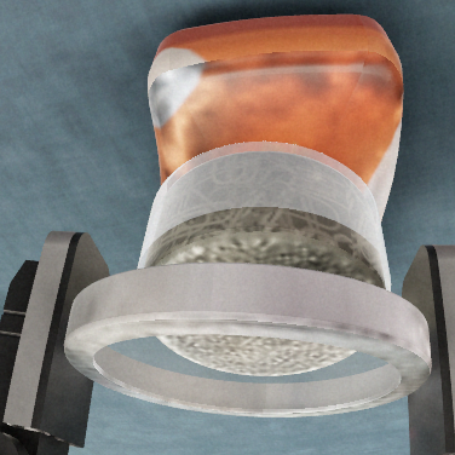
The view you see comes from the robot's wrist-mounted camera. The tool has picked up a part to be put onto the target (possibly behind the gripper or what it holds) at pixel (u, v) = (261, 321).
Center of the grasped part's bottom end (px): (248, 341)
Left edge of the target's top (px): (138, 313)
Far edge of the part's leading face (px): (248, 383)
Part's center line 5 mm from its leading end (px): (246, 368)
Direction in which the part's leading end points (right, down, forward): [0.05, -0.81, 0.58]
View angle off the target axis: 56°
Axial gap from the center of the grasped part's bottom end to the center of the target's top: 17.2 mm
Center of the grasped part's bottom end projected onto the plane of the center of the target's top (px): (252, 267)
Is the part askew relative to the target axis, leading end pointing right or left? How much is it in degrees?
1° right
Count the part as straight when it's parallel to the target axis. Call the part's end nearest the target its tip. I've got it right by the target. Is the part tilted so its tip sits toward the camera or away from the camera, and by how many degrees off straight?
Tip toward the camera, 13°
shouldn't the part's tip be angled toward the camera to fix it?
no
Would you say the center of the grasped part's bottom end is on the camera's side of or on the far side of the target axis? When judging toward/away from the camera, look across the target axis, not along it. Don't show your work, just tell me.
Camera's side
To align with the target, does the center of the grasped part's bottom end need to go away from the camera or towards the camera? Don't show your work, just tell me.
Away
